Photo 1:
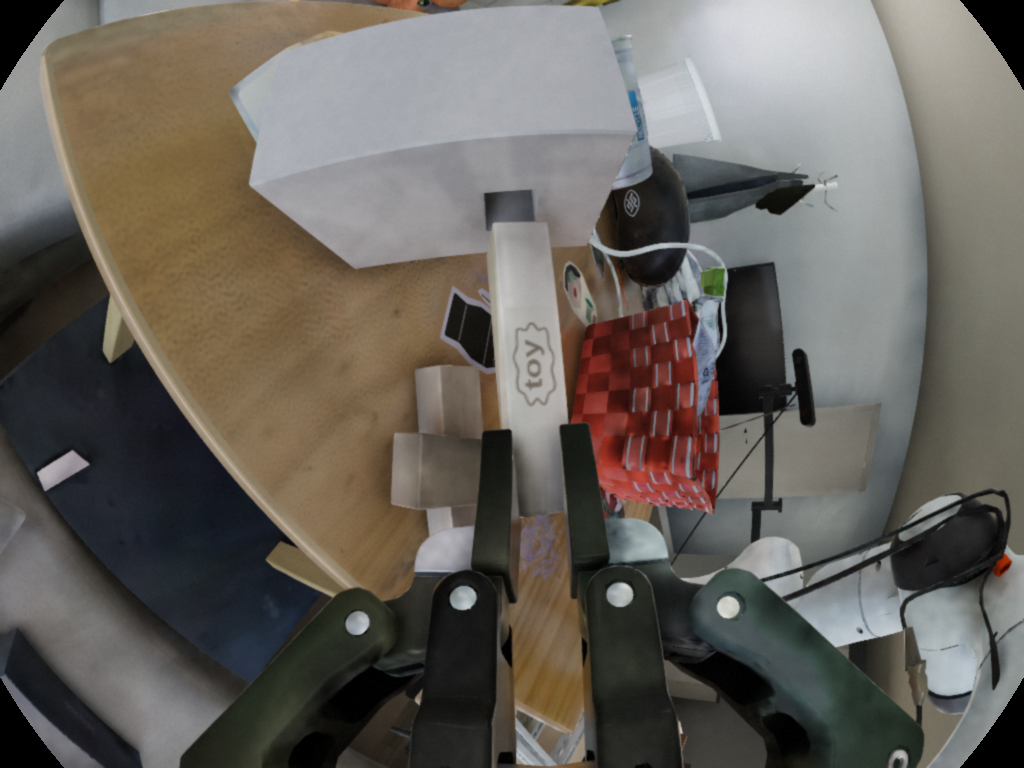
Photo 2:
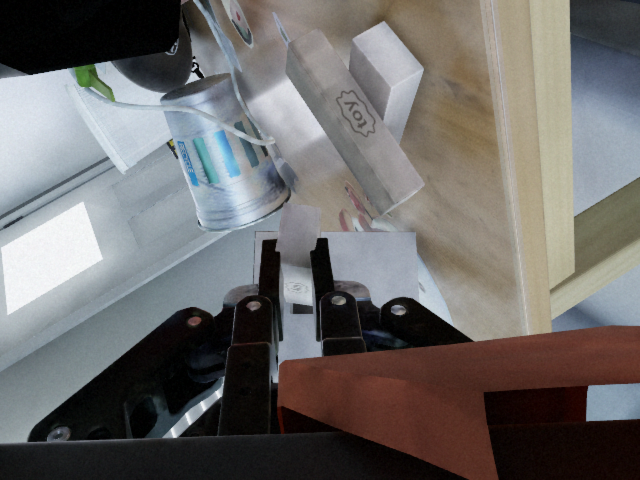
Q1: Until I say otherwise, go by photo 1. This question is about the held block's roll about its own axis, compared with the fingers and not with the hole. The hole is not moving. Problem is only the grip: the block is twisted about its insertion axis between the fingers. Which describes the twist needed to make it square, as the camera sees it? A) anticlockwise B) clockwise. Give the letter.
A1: A
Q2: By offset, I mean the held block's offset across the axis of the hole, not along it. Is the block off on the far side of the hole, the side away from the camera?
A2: Yes
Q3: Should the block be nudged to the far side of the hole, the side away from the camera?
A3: No
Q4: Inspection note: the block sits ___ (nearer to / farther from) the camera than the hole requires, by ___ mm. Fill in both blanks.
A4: Farther from, 3.1 mm
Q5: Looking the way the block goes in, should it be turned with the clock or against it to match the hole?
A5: Against it
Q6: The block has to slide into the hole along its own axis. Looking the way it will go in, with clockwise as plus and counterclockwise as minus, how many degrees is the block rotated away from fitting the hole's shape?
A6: +8°
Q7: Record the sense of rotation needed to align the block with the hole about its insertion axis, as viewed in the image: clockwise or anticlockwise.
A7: anticlockwise
